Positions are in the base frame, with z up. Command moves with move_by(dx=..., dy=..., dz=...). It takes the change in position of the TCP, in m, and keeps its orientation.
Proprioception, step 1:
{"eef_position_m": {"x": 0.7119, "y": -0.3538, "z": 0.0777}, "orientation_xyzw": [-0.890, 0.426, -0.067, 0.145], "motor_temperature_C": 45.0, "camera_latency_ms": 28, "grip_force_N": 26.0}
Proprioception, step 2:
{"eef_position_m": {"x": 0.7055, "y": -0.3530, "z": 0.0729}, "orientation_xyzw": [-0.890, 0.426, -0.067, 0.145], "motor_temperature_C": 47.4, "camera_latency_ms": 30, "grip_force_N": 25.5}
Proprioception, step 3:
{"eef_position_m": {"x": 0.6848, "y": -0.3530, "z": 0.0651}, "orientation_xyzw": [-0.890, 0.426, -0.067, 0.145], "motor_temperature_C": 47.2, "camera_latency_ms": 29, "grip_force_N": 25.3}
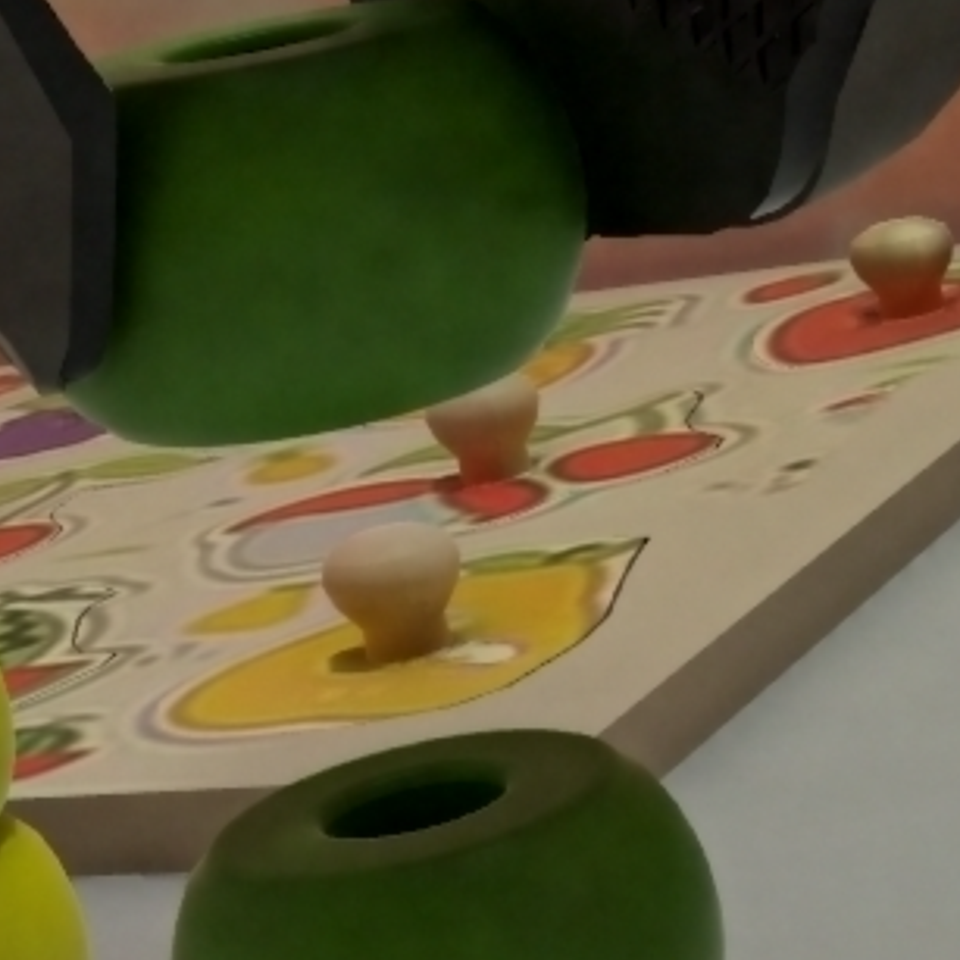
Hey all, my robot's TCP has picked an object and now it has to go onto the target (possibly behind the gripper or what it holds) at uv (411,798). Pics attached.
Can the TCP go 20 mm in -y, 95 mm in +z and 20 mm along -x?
move_by(dx=-0.0200, dy=-0.0200, dz=0.0950)

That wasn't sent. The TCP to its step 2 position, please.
move_by(dx=0.0207, dy=0.0000, dz=0.0078)

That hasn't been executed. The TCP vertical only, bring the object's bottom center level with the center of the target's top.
move_by(dx=0.0000, dy=0.0000, dz=-0.0239)
